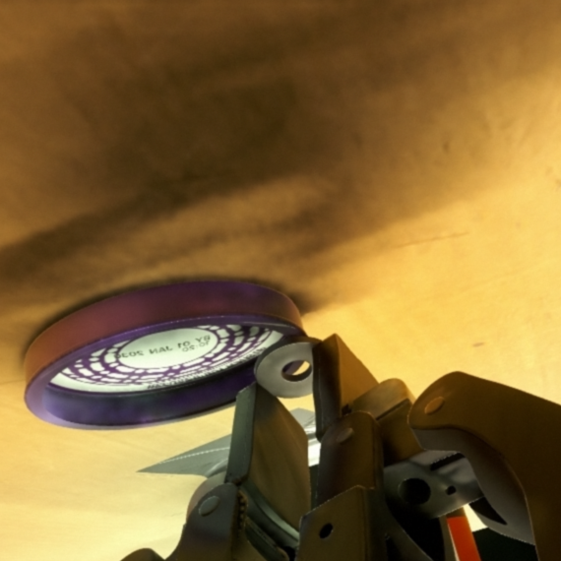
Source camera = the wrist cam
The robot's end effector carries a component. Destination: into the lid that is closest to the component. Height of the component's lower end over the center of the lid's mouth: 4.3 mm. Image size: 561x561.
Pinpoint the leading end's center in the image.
[295, 364]

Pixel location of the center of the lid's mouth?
[174, 379]

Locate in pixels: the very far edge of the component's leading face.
[298, 391]

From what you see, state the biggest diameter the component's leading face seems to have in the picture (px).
83 px

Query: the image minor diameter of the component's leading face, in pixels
55 px

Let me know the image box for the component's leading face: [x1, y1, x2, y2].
[254, 335, 335, 392]

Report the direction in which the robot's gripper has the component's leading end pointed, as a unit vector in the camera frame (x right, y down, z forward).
[-0.22, -0.66, 0.72]

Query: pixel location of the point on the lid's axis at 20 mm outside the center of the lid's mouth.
[189, 460]

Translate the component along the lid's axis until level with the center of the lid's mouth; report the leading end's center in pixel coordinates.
[291, 348]

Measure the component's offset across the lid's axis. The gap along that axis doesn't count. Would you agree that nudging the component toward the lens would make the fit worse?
Yes

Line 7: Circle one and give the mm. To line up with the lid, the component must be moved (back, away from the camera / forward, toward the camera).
Back, away from the camera, 2.7 mm

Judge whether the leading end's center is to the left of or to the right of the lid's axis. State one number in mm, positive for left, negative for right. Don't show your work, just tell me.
-28.5

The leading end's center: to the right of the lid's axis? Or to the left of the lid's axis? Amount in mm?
right, 28.5 mm

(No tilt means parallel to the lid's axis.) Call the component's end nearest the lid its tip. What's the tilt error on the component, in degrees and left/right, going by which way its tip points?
2° right

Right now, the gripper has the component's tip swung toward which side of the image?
Right

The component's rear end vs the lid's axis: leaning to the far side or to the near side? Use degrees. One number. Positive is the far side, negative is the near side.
-22

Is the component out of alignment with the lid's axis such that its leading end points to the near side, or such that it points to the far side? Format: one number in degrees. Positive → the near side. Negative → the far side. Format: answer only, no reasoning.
-22

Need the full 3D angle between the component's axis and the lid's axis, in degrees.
22°

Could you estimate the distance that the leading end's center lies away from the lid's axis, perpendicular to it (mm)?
28.7 mm
